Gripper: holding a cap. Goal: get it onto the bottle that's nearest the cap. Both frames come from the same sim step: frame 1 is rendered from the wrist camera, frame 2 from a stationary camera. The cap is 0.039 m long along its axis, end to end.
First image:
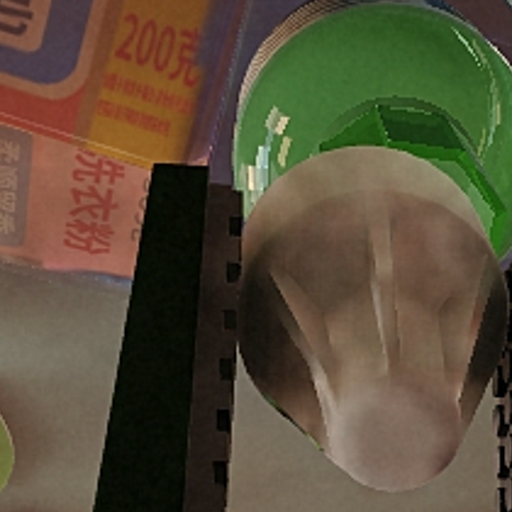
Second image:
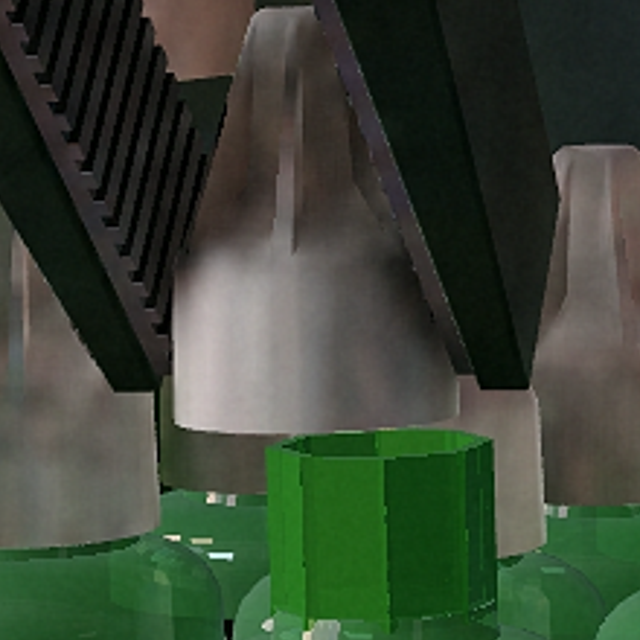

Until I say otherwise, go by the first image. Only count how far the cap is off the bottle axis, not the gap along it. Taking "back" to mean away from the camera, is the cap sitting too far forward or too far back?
too far back

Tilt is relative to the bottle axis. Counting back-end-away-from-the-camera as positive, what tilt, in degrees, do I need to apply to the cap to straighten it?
1.6 degrees

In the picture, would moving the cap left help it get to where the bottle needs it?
No
